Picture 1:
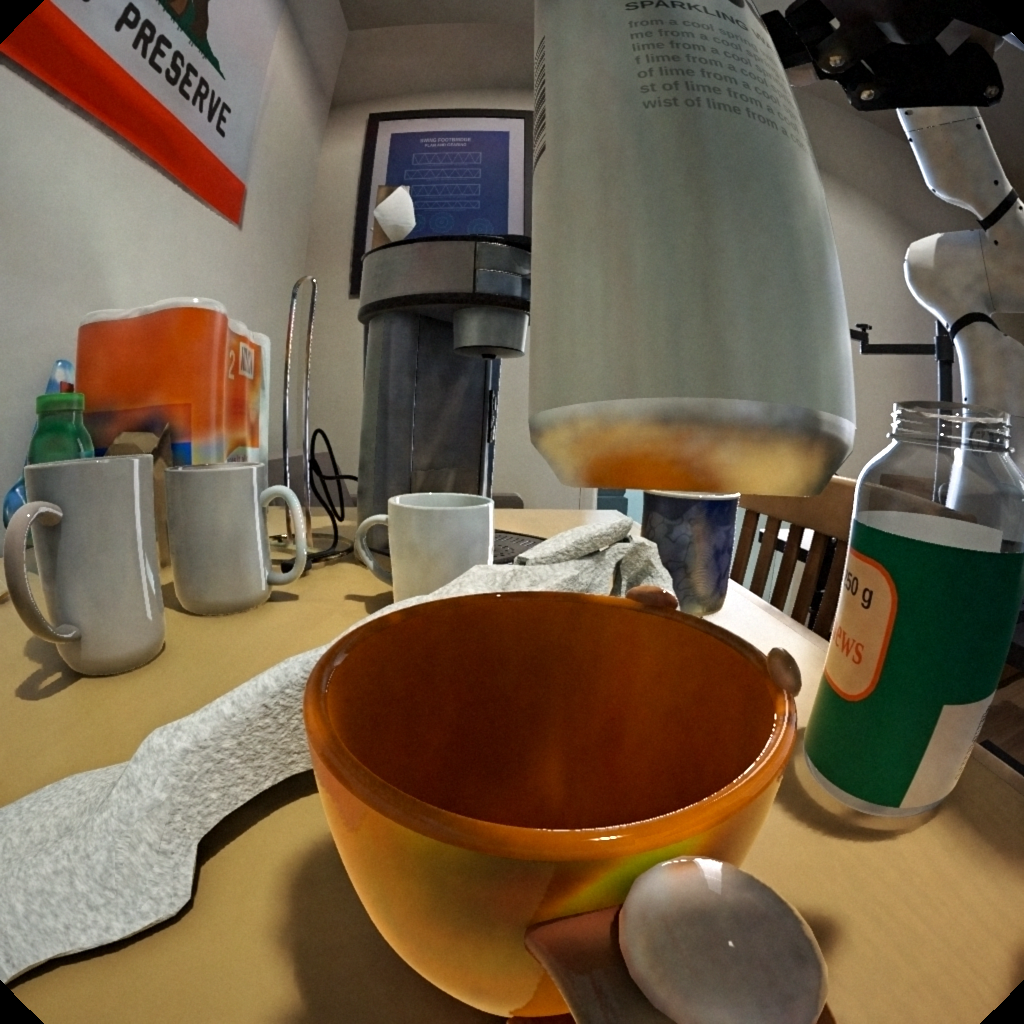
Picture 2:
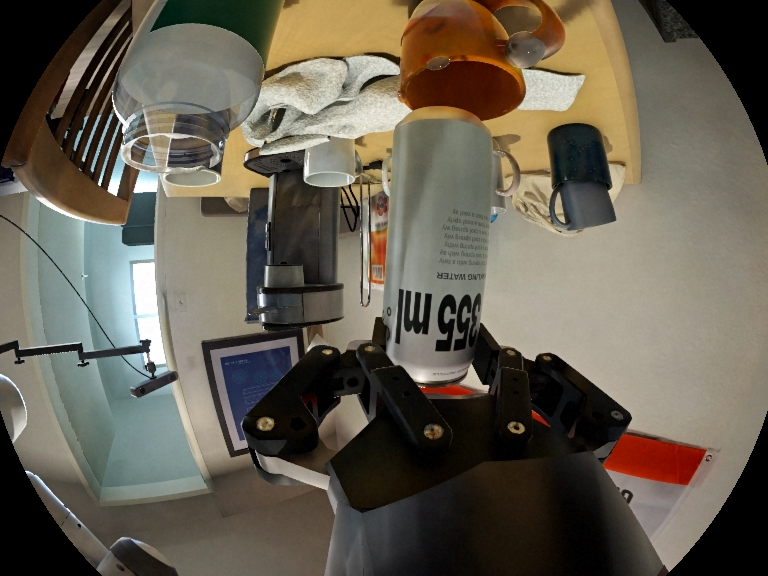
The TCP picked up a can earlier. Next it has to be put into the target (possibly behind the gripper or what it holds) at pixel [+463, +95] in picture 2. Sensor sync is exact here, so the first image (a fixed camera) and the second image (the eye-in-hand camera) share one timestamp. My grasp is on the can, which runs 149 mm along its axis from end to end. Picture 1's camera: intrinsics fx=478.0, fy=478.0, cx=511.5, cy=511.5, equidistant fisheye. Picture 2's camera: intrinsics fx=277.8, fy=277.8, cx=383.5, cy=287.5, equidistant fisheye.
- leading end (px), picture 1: [690, 492]
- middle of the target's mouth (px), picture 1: [554, 665]
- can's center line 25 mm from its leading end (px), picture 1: [690, 353]
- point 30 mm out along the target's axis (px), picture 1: [562, 496]
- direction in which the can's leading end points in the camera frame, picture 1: [-0.03, 1.00, 0.06]
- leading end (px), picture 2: [443, 122]
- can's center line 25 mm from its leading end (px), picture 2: [442, 160]
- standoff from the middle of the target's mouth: 31 mm
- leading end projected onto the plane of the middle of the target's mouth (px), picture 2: [439, 82]
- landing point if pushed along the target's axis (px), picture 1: [672, 653]
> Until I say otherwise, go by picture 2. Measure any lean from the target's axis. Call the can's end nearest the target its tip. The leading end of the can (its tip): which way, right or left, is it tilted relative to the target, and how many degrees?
Right, 5°
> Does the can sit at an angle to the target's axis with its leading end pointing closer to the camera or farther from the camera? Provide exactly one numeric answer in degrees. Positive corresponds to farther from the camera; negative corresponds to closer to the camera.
-3
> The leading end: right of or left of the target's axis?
left
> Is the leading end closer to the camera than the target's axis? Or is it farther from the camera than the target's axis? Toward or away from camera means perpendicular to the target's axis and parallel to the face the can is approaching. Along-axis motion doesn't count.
closer
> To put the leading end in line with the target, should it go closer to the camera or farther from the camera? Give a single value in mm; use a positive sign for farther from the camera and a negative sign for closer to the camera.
18
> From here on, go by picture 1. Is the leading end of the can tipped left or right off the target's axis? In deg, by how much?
1° right
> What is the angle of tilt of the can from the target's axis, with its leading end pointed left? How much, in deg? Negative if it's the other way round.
-1
